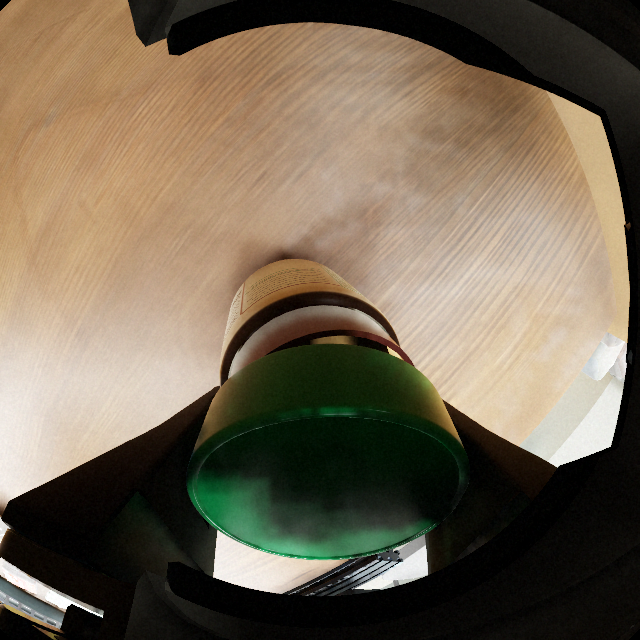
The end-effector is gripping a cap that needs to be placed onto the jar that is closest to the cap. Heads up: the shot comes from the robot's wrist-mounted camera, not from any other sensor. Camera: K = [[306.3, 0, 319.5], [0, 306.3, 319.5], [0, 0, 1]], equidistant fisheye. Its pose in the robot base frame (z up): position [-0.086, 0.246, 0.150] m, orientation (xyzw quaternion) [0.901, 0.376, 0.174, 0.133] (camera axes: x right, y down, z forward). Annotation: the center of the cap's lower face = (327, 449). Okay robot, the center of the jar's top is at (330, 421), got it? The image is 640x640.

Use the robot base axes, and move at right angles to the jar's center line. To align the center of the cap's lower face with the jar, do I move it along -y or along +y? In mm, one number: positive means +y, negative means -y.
+4.0
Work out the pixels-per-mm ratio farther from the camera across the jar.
2.4
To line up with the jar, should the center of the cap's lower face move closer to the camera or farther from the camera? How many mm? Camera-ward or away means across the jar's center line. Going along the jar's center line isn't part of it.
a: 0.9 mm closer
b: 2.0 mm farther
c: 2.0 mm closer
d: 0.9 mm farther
c
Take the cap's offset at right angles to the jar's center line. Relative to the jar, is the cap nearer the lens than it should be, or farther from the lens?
Farther
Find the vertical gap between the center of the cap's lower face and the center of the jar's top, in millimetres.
8.5
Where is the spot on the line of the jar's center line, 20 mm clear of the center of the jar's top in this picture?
(349, 472)
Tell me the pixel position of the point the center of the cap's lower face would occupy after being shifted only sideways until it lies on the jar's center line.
(337, 440)
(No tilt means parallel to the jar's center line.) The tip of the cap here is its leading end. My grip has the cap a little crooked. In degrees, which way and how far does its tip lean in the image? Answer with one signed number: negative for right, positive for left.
-12°
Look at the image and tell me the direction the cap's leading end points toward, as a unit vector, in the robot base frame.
[0.11, 0.17, -0.98]
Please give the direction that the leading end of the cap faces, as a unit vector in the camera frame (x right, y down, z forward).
[-0.01, -0.41, 0.91]
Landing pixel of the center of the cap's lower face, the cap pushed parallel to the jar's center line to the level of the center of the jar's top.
(320, 429)
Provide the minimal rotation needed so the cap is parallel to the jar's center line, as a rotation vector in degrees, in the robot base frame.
[-10, 6, 0]
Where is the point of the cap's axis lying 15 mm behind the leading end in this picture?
(328, 493)
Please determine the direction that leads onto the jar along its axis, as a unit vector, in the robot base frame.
[0.00, 0.00, -1.00]
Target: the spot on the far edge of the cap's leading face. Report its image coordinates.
(349, 507)
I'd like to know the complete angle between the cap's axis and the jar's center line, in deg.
12
